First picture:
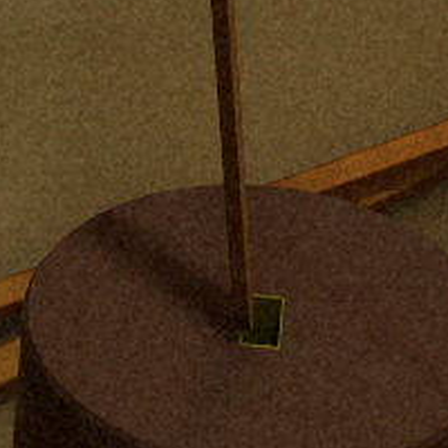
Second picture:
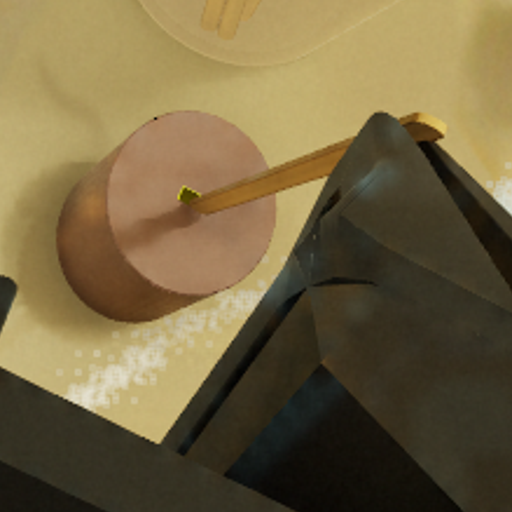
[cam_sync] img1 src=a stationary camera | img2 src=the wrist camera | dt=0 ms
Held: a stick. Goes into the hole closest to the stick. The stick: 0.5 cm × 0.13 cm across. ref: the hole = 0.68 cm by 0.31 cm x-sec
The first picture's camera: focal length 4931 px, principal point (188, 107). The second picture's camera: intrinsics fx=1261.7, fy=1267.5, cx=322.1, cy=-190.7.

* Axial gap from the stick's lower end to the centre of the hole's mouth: 0.3 mm
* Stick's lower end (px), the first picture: (245, 325)
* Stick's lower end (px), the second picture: (197, 208)
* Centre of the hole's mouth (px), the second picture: (194, 199)
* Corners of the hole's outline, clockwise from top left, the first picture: (246, 295), (282, 299), (278, 346), (241, 343)
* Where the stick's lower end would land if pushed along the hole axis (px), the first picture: (244, 328)
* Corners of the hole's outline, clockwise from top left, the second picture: (183, 186), (209, 200), (204, 213), (178, 199)
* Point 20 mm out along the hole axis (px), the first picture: (283, 128)
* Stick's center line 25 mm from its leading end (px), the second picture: (225, 197)
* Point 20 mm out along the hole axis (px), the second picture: (225, 180)
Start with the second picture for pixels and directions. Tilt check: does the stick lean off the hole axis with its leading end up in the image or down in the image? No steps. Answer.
Up
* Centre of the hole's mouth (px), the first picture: (262, 320)
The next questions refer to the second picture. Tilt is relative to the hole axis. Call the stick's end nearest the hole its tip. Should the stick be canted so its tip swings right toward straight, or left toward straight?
Left
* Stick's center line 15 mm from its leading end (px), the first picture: (234, 176)
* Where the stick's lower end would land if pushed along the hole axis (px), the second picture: (196, 208)
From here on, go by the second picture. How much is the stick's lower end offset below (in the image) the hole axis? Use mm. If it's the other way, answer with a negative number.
+1.8
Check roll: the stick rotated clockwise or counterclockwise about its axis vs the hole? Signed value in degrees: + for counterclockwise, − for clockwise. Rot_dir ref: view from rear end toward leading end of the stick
-1
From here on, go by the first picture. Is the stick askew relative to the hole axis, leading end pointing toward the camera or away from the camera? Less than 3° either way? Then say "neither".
neither
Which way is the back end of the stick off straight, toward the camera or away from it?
Away from the camera, by 2°.
